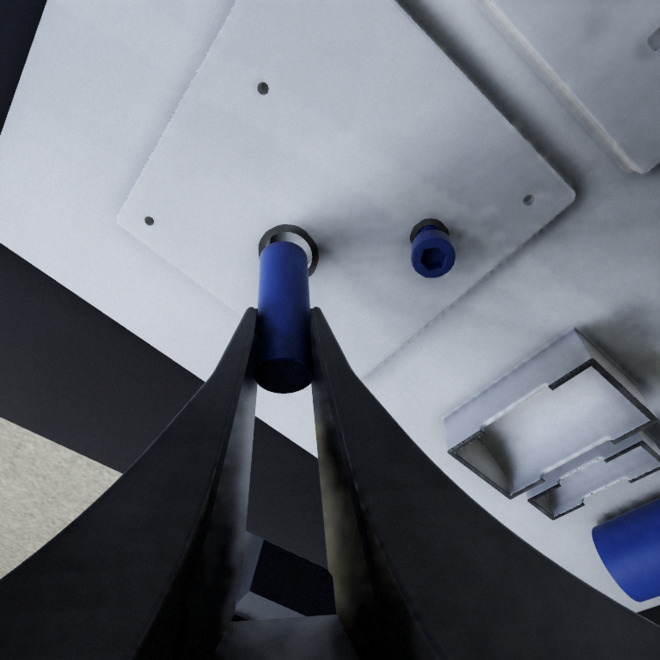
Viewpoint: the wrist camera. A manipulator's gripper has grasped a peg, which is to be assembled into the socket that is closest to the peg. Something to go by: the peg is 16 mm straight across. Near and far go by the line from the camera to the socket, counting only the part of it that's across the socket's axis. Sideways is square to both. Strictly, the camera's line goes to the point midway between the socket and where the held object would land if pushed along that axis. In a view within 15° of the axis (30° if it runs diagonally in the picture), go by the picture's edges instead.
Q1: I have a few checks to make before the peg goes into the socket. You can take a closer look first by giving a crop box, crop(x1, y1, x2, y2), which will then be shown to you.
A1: crop(90, 150, 340, 400)
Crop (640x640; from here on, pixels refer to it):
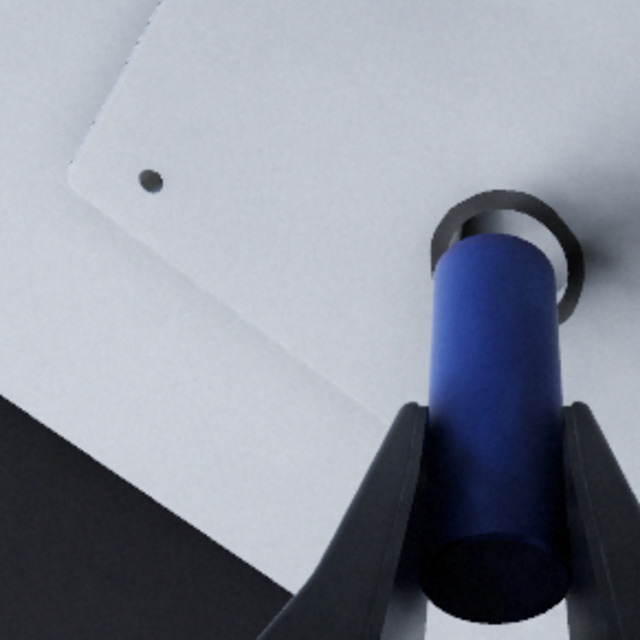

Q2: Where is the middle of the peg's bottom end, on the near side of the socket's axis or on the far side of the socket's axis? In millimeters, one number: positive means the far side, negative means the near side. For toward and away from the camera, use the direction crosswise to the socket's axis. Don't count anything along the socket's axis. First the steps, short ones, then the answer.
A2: Leading end at (495, 279), socket at (506, 269)
Gap along the axis ≈ 7.6 mm
Pushed straight in, it lands at (506, 258)
Its miss has a component of 9.4 px to the near side
Scale that way ≈ 6.58 px/mm
Offset = 9.4 / 6.58 = 1.4 mm
Answer: -1.4

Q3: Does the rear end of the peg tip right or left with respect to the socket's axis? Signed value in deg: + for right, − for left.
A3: 18

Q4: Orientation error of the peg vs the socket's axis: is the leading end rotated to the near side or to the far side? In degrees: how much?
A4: Near side, 9°

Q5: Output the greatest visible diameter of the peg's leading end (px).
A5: 122 px

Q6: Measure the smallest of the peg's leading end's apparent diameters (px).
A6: 94 px

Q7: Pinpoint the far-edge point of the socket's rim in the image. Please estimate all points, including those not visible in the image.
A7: (480, 317)

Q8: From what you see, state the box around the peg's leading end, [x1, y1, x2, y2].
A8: [433, 230, 555, 325]

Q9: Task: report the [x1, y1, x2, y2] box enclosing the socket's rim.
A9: [446, 209, 568, 325]

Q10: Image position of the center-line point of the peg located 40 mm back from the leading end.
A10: (496, 516)

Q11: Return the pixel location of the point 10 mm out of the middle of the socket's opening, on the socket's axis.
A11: (491, 298)

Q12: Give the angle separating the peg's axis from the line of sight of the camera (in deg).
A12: 40°

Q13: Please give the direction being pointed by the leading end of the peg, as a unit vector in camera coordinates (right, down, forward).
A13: [-0.07, -0.75, 0.66]

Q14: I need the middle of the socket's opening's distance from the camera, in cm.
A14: 16.4 cm

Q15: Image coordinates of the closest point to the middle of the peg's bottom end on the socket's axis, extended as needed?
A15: (495, 291)
